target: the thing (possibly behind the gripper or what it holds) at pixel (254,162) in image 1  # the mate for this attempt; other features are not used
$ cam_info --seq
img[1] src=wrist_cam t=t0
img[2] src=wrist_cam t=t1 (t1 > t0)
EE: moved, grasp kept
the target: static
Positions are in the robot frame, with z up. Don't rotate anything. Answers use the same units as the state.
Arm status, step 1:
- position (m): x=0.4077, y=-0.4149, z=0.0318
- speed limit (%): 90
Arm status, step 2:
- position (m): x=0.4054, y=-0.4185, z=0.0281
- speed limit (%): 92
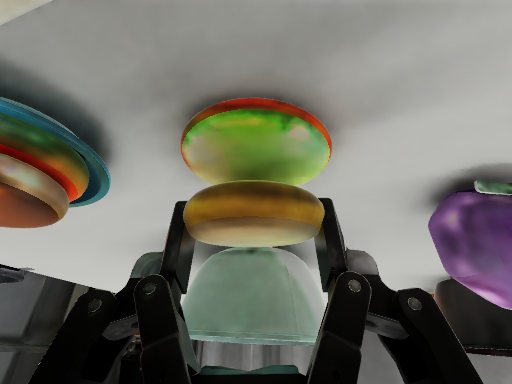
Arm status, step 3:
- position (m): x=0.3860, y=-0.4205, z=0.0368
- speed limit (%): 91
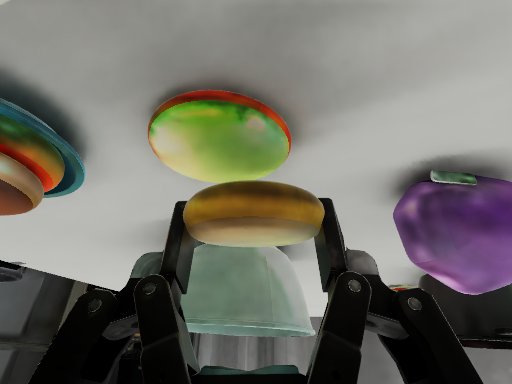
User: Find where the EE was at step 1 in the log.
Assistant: x=0.4077, y=-0.4149, z=0.0318
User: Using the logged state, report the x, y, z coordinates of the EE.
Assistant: x=0.3860, y=-0.4205, z=0.0368
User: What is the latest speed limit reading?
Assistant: 91%
